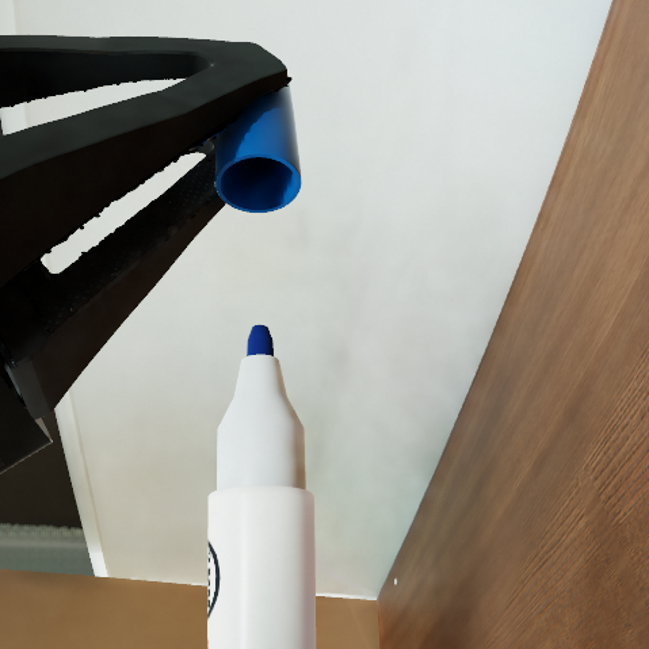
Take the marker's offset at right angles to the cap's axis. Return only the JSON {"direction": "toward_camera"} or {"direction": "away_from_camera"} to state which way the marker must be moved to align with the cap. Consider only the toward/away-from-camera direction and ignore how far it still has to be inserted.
{"direction": "toward_camera"}

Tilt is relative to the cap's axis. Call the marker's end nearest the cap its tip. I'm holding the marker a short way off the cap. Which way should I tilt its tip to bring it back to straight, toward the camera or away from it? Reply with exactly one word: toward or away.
away

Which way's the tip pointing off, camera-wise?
Toward the camera.
